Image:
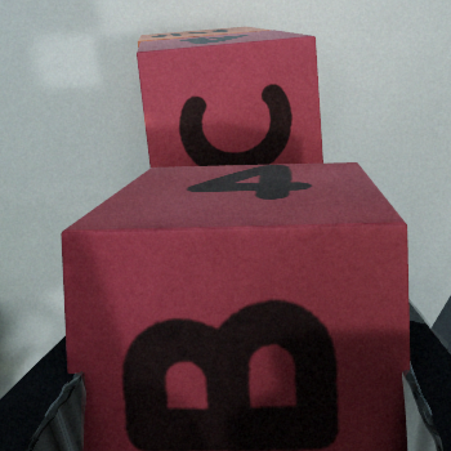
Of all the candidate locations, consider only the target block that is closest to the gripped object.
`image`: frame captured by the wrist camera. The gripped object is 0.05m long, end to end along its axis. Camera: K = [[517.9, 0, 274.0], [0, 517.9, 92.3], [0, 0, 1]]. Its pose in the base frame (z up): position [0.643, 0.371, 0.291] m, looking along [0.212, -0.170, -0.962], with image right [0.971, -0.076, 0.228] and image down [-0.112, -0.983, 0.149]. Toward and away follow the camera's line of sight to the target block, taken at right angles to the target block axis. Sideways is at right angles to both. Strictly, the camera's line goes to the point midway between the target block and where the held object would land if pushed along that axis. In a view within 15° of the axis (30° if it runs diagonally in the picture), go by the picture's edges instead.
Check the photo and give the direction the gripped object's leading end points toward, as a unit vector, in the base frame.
[0.24, -0.13, -0.96]
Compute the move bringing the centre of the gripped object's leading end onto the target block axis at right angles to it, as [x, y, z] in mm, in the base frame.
[1.8, 27.5, 0.0]
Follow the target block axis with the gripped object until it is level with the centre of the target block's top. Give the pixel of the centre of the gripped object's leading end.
[239, 224]
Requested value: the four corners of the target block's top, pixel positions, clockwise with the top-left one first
[135, 51], [316, 34], [326, 202], [157, 230]
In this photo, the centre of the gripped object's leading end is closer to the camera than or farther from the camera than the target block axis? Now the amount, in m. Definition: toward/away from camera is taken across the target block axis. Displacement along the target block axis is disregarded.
Farther, 0.0250 m
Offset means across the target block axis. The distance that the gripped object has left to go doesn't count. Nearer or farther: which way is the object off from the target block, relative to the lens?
Farther
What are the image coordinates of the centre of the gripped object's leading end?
[257, 267]
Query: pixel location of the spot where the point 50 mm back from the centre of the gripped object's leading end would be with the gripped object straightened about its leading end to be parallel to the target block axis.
[322, 425]
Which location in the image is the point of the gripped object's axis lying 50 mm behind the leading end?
[238, 396]
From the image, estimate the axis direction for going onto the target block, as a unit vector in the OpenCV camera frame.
[-0.23, -0.15, 0.96]
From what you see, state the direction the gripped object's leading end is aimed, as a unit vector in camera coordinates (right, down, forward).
[0.02, -0.04, 1.00]
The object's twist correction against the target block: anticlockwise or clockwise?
The twist correction is anticlockwise.
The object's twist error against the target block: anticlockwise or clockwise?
The twist error is clockwise.
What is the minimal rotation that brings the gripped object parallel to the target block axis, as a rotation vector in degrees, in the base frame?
[8, 14, 0]
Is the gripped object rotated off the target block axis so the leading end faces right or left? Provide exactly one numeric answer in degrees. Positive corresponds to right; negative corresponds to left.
10
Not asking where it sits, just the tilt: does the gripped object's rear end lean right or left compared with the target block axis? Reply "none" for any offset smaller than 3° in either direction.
Left
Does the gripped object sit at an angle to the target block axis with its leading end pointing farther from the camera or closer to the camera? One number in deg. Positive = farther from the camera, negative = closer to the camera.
12
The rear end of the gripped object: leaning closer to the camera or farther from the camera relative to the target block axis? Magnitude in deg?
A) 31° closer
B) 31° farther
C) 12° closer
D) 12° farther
C
